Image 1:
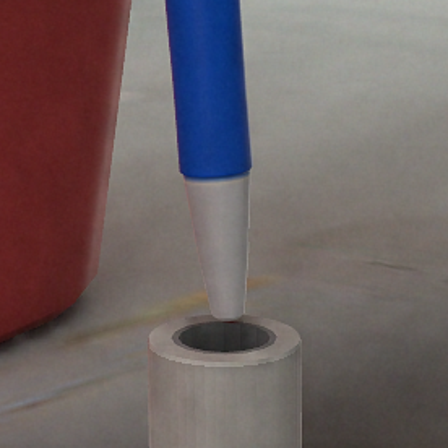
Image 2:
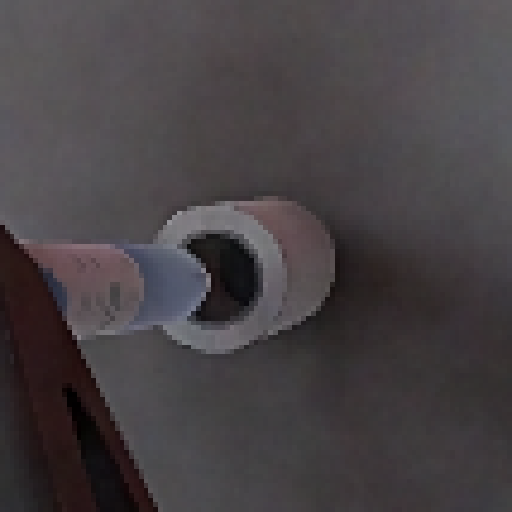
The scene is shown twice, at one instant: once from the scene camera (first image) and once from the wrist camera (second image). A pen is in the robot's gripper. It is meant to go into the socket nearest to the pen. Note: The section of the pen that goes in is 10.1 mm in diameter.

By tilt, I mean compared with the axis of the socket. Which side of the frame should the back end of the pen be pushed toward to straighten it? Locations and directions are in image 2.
Left
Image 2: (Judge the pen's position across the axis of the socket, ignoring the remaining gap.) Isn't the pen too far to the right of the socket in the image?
No
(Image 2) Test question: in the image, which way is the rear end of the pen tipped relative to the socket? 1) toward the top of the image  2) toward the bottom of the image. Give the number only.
1
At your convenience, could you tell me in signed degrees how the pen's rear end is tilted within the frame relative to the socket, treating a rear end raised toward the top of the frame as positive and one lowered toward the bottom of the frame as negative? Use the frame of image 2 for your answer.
+3°
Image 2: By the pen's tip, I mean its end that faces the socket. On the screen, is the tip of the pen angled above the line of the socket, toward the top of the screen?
No
